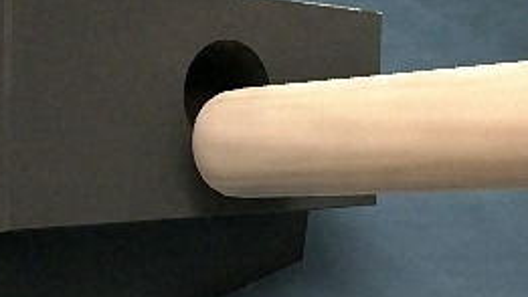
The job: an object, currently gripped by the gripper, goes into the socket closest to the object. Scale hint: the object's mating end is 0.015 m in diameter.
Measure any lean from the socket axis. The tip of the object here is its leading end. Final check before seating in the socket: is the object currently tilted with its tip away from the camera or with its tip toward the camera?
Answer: It is tilted with its tip 9.4° toward the camera.

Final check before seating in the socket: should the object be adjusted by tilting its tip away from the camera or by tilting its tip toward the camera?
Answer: It should be adjusted by tilting its tip 9.4° away from the camera.

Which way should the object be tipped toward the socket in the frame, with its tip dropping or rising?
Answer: rising

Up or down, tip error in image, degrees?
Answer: Down 5.1°

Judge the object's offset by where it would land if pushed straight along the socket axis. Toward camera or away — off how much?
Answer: 3.1 mm toward the camera.

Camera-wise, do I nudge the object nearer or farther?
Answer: farther

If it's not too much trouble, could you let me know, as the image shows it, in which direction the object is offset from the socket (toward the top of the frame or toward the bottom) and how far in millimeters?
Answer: Toward the bottom of the frame, 6.9 mm

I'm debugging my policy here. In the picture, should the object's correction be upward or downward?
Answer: Upward
